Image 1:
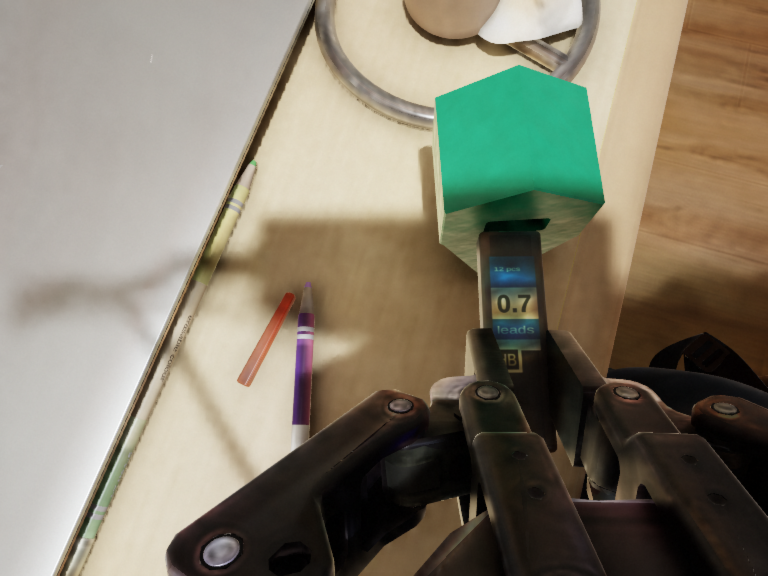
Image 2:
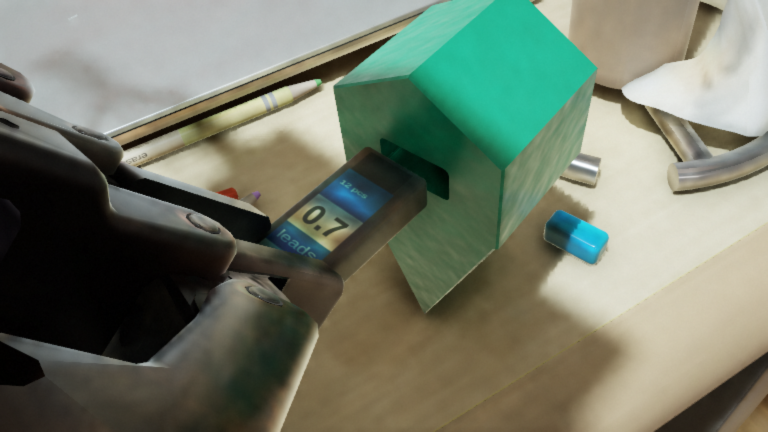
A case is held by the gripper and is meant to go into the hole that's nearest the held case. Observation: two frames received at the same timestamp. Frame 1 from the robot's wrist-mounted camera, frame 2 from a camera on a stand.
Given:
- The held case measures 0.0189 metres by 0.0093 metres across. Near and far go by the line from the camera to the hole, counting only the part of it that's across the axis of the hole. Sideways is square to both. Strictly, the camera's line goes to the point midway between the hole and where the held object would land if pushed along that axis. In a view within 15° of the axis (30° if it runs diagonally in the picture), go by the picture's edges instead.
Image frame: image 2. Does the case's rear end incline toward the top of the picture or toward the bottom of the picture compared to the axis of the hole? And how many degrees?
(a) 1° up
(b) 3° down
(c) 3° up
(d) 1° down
c
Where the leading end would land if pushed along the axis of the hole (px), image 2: (405, 167)
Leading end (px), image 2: (398, 174)
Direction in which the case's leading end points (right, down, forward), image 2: [0.67, -0.60, 0.44]

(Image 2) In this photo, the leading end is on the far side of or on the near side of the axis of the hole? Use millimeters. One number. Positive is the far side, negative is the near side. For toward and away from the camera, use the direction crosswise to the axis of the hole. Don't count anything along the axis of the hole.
2
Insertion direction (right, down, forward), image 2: [0.63, -0.63, 0.45]

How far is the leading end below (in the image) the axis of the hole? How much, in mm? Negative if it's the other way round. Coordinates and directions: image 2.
-2
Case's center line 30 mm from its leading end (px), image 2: (305, 255)
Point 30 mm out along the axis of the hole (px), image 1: (526, 319)
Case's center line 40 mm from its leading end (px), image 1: (515, 362)
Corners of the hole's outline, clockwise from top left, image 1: (486, 221), (551, 217), (544, 230), (482, 233)
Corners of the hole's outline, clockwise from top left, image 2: (379, 136), (448, 171), (449, 202), (382, 166)
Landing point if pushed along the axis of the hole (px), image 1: (506, 227)
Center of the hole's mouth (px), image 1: (516, 226)
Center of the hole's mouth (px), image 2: (414, 169)

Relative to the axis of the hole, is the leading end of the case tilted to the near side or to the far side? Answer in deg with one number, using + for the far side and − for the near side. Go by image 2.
-1
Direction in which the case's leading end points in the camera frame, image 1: [0.00, -0.96, 0.27]
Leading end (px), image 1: (507, 235)
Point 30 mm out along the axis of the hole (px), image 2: (326, 254)

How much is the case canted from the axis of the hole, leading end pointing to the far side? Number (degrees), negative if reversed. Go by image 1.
1

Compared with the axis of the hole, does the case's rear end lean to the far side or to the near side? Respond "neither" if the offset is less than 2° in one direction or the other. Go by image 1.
neither
